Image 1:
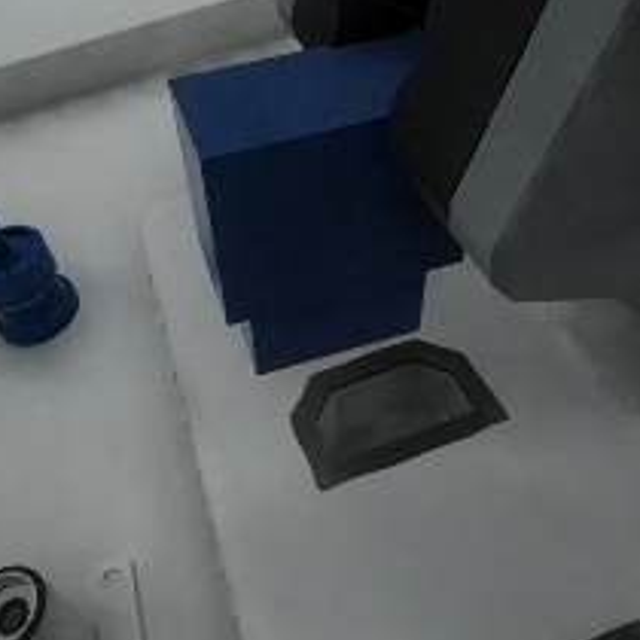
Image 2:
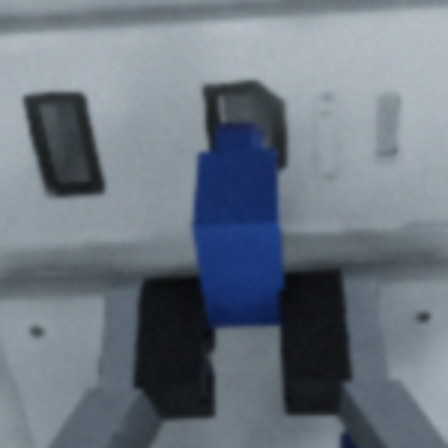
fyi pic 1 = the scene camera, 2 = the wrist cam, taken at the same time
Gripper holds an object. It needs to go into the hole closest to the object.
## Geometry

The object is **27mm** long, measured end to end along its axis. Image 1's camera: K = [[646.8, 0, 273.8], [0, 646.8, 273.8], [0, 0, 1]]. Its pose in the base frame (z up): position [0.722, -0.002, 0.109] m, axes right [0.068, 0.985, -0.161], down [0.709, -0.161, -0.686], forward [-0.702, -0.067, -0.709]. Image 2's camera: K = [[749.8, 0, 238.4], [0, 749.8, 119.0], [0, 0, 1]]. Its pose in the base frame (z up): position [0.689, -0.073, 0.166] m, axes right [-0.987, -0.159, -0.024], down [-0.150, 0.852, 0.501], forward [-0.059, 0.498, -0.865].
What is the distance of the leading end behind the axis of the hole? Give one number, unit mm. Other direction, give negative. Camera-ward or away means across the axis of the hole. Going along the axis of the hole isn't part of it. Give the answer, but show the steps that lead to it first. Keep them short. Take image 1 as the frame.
Image 1: leading end at (326, 324), hole at (388, 403)
Image 2: leading end at (242, 161), hole at (246, 136)
Let g be the gap along the axis, d the offset away from image 1's camera, and s the offset to the right in image 1
s ≈ -5.9 mm
In image 1 it looks 8.1 mm out along the axis: 0.53 g + 0.84 d + 0.06 s = 8.1
In image 2 it looks -0.5 mm across the axis (right is positive): 0.98 d - 0.21 s = -0.5
Solving: g = 18.8 mm, d = -1.8 mm
Answer: -1.8
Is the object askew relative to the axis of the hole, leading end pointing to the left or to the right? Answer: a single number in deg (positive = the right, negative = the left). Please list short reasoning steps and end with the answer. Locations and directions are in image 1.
Leading end at (326, 324)
20 mm back along its center line: (323, 161)
If it were straight, that would be at (301, 168)
The difference has a component of 22.5 px to the right
At about 12.37 px/mm, that's 22.5 / 12.37 = 1.8 mm
Its rear end leans asin(1.8 / 20) = 5° that way, so its leading end points to the left
Answer: -5
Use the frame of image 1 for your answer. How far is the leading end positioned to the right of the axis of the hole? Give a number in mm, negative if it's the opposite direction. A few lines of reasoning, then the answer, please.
Leading end at (326, 324), hole at (388, 403)
Gap along the axis ≈ 18.6 mm
Pushed straight in, it lands at (342, 420)
Its miss has a component of 47.9 px to the left
Scale that way ≈ 8.15 px/mm
Offset = 47.9 / 8.15 = 5.9 mm
Answer: -5.9
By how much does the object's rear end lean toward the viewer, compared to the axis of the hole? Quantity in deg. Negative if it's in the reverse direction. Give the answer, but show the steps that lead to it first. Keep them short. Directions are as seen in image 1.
If it were straight, the object would be seen about 40° from end-on
It's seen about 41° from end-on
Its rear end leans 41 - 40 = 1° away from the viewer, so its leading end points toward the viewer
Answer: -1
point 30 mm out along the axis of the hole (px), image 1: (376, 223)
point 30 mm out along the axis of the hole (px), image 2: (243, 231)
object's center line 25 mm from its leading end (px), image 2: (241, 269)
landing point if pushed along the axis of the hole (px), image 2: (244, 109)
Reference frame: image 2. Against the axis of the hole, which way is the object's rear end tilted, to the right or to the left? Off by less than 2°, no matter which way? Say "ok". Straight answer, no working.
ok
